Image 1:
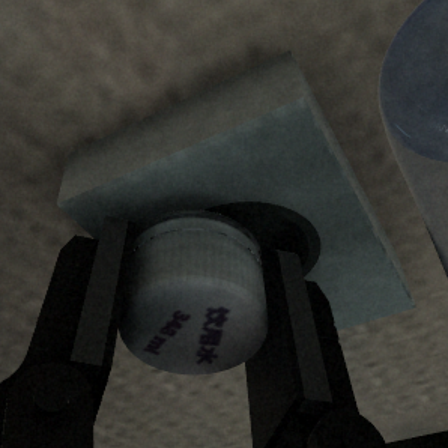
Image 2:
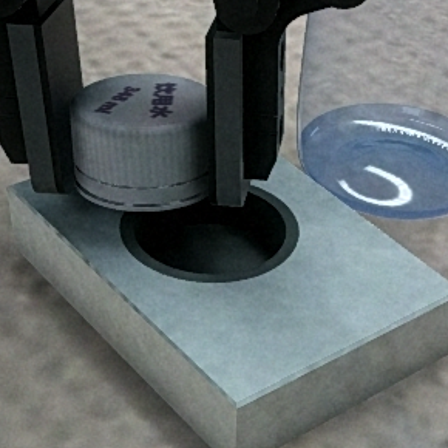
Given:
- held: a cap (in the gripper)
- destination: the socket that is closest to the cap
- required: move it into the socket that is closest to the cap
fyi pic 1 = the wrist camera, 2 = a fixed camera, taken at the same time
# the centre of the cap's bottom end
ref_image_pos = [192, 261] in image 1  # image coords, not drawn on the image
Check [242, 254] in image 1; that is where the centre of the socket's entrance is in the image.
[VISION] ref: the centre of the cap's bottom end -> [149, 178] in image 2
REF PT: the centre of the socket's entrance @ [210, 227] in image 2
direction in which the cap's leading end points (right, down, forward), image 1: [0.00, -0.54, 0.84]
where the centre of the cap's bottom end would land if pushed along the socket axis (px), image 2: [150, 207]
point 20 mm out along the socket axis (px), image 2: [211, 149]
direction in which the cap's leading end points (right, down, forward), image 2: [-0.06, 0.81, 0.58]

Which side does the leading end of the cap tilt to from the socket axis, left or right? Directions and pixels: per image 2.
right

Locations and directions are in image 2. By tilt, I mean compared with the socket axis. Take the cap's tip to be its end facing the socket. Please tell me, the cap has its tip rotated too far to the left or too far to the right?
Too far to the right.
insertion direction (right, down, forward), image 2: [-0.12, 0.74, 0.66]

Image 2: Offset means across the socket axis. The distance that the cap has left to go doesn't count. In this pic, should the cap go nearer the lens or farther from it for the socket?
Nearer

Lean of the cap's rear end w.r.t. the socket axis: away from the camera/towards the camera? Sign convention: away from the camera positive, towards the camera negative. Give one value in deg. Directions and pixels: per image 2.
7

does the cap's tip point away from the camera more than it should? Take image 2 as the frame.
no
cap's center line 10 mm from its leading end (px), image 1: [192, 296]
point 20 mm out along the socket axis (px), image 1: [250, 328]
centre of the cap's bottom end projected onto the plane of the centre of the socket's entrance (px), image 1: [192, 234]
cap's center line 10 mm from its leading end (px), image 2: [145, 135]
